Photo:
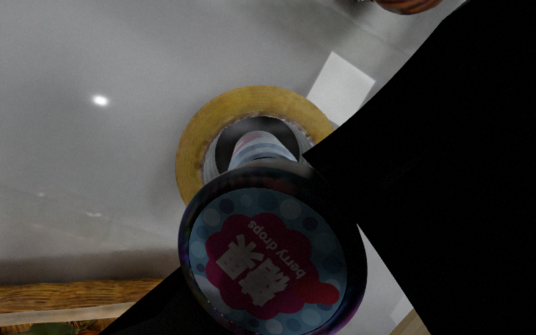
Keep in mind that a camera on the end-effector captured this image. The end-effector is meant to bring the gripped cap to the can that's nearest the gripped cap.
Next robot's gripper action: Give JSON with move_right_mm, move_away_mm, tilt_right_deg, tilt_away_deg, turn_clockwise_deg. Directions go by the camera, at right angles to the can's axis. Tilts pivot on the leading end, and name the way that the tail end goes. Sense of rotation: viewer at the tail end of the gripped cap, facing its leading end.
{"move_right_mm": 0.7, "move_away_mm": 2.9, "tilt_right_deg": 18, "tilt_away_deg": 11, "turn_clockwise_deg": 0}
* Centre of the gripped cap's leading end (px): [275, 232]
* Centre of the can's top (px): [266, 189]
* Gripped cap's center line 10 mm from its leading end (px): [267, 249]
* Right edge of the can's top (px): [304, 181]
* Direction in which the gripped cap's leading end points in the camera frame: [0.24, -0.17, 0.95]
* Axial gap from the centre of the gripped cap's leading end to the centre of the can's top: 40.8 mm
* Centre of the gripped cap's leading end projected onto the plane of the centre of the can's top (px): [264, 185]
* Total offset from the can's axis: 3.0 mm
